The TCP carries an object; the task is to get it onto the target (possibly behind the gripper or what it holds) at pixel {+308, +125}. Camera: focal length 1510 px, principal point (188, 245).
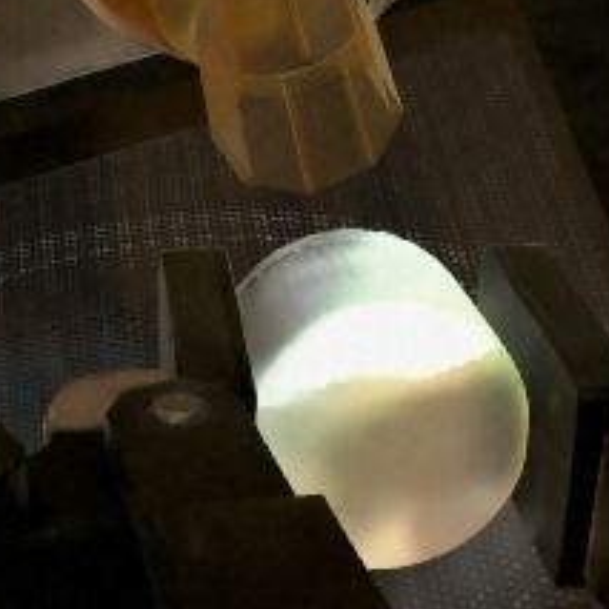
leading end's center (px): (345, 354)
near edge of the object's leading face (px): (311, 233)
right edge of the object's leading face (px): (475, 320)
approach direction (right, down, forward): [-0.11, -0.73, 0.68]
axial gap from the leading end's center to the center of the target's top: 38.0 mm
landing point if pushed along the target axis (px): (292, 129)
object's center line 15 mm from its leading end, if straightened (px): (370, 462)

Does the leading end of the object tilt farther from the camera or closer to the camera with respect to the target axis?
farther

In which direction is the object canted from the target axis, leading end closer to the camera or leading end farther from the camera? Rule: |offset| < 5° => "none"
farther
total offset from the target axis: 2.1 mm
